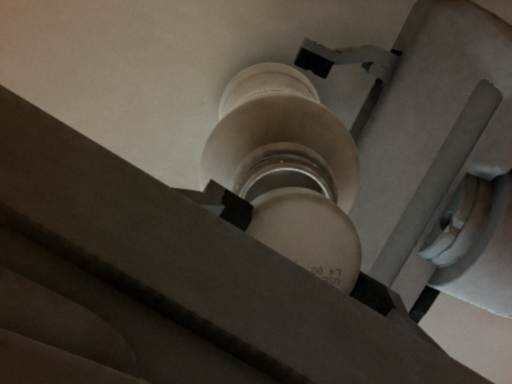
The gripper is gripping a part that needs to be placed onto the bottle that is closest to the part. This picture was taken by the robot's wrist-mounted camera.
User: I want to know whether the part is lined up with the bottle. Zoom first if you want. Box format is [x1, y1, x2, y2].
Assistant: [130, 120, 390, 380]
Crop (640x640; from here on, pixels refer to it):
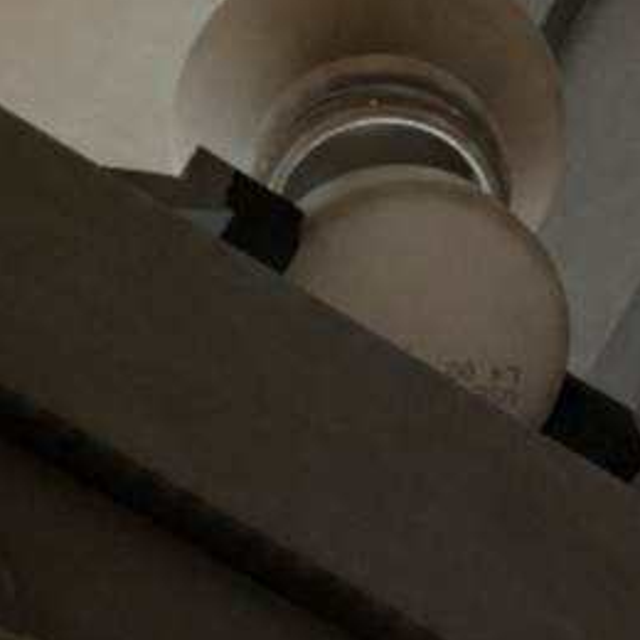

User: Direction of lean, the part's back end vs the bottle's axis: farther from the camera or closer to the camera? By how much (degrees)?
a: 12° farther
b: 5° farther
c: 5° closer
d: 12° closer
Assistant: d

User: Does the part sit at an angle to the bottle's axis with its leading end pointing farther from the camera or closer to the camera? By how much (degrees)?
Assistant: Farther, 12°

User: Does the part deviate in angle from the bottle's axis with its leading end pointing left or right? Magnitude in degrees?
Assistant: Left, 5°

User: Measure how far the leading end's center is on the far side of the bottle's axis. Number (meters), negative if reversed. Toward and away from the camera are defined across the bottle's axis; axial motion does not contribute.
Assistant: 0.0039
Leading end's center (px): (396, 318)
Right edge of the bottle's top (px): (501, 206)
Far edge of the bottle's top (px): (399, 332)
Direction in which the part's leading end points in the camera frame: [-0.06, -0.13, 0.99]
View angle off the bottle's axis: 22°
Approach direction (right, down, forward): [-0.01, -0.33, 0.94]
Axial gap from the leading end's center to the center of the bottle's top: 0.0217 m
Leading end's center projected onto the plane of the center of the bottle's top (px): (386, 251)
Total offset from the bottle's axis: 0.0039 m
